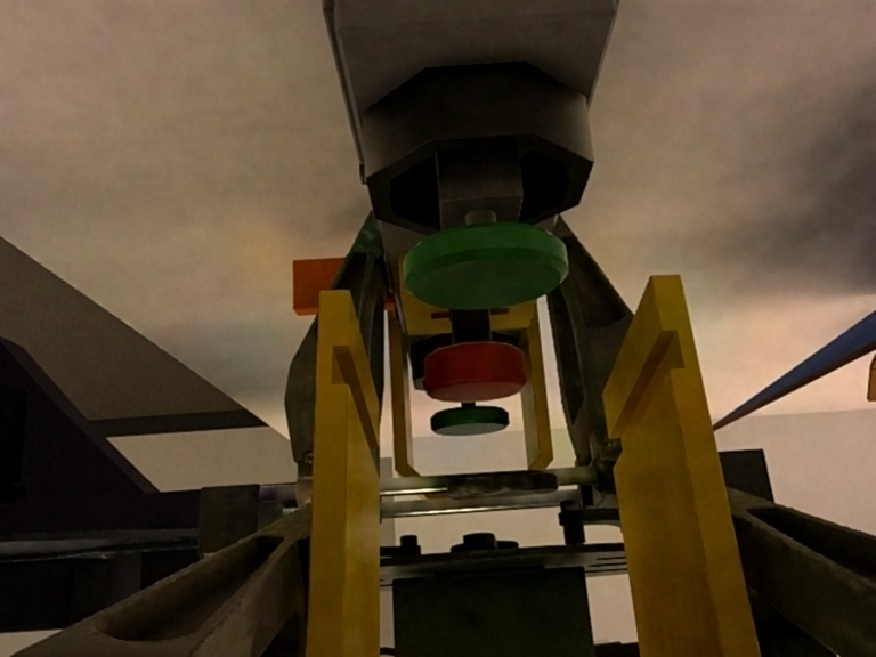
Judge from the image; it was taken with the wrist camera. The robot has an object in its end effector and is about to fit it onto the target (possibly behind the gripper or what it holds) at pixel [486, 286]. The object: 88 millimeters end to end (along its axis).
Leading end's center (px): (494,348)
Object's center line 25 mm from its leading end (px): (504,476)
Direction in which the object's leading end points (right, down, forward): [-0.04, -0.89, 0.46]
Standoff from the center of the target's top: 12.6 mm
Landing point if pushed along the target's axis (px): (488,286)
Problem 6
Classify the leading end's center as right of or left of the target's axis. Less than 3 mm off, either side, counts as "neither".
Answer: neither
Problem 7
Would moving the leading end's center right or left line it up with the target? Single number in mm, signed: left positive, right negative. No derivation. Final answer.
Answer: 0.5
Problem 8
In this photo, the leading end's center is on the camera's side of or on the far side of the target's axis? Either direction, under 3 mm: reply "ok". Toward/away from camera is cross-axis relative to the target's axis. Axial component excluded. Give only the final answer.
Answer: ok
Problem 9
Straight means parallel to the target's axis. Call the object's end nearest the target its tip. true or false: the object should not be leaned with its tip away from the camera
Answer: true
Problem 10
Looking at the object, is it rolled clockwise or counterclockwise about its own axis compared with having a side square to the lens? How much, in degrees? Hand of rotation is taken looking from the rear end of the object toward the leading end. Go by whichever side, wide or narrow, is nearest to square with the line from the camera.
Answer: 4° clockwise
